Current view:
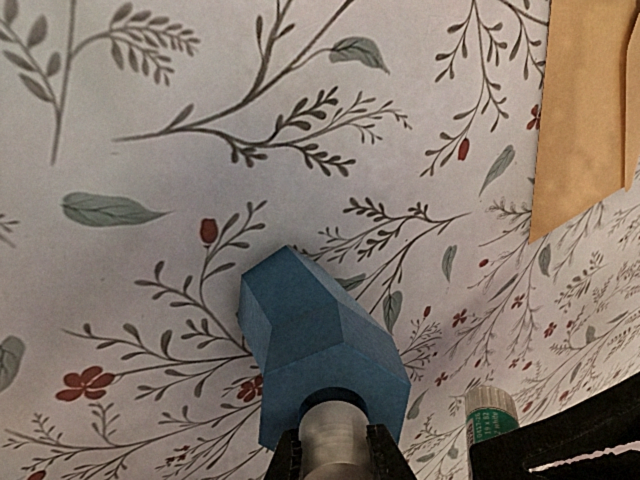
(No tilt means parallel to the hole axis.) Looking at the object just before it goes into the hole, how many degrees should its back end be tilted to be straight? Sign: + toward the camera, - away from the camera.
-3.5°
